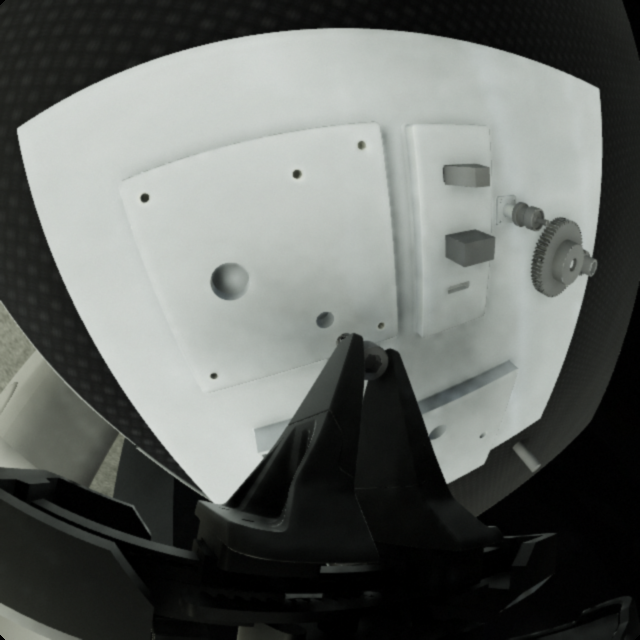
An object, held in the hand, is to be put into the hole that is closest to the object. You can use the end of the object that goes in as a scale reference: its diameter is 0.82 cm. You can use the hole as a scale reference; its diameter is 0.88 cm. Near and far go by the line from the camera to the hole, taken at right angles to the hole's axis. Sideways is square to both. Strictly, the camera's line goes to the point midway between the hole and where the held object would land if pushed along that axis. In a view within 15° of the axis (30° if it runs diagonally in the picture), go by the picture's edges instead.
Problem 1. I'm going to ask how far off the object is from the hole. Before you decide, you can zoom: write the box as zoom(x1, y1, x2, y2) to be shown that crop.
zoom(260, 270, 400, 410)
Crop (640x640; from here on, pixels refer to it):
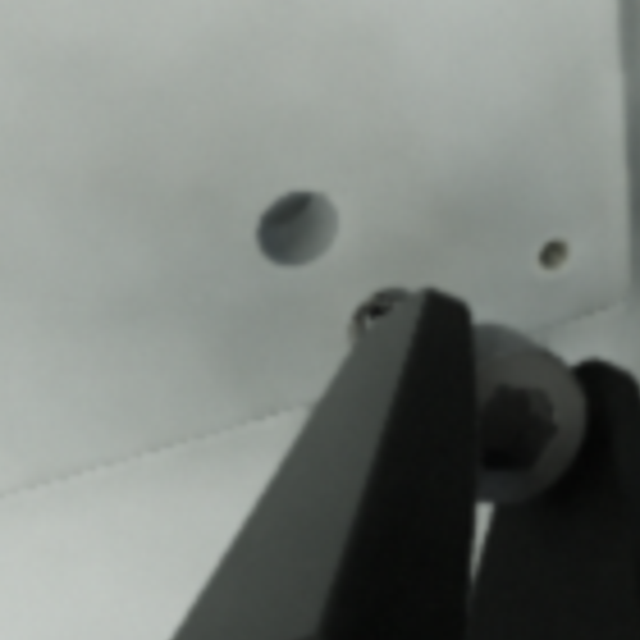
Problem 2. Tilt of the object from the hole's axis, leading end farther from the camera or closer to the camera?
Farther
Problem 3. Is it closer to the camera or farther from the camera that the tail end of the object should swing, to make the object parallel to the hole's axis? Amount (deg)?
13 degrees farther
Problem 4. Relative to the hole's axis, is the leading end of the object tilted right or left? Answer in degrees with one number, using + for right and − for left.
-8
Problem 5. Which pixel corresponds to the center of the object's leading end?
(388, 328)
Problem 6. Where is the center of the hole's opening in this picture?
(299, 229)
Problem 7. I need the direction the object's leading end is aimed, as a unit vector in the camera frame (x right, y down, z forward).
[-0.28, -0.22, 0.94]
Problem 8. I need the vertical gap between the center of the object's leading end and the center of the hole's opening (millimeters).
20.6
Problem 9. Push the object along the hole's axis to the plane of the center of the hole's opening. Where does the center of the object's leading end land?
(324, 226)
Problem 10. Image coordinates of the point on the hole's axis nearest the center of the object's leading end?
(361, 332)
